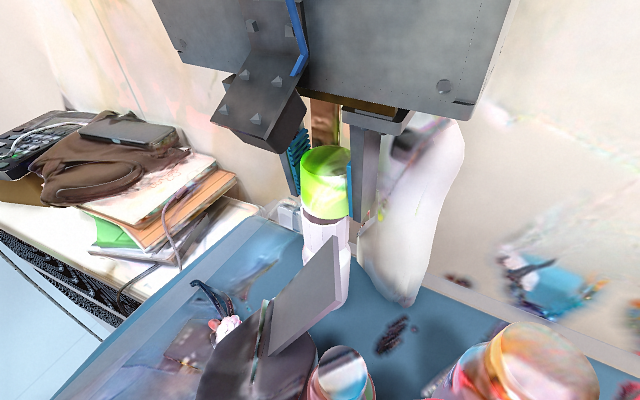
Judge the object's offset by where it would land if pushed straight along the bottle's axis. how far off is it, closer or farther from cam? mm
farther, 6.9 mm
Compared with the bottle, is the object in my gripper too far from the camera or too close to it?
It's too far from the camera.
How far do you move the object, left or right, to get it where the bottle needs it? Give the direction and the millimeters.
3.5 mm left
